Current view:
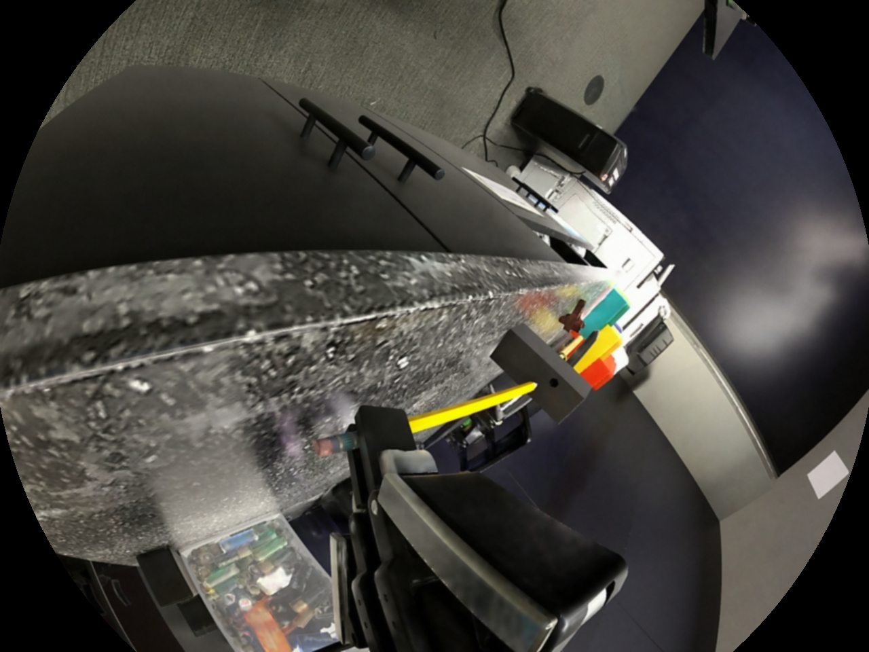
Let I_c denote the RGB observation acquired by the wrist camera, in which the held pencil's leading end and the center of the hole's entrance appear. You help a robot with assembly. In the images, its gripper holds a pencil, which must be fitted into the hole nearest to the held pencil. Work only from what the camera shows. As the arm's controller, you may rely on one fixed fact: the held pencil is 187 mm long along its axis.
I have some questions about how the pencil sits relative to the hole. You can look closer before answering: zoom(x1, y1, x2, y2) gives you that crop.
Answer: zoom(490, 340, 590, 440)
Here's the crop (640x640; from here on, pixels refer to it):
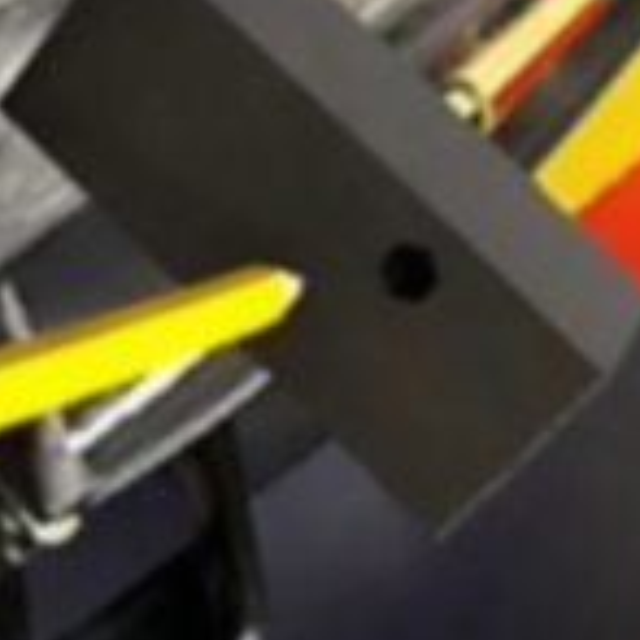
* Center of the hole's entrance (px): [408, 273]
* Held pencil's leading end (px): [297, 282]
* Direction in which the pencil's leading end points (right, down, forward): [0.69, 0.01, 0.73]
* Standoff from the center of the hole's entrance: 4.2 mm
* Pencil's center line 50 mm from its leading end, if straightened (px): [127, 429]
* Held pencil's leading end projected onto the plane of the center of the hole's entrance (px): [309, 271]

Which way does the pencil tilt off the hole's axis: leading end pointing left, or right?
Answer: Right

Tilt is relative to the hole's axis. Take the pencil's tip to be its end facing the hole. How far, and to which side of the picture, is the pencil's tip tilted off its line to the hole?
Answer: 4.3° to the right

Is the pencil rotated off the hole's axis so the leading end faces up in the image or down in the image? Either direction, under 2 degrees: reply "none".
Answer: Down

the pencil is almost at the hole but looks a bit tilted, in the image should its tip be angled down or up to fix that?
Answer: its tip should be angled up.

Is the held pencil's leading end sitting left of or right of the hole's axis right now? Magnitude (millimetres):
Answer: Left, 13.7 mm
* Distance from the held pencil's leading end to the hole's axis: 14.0 mm
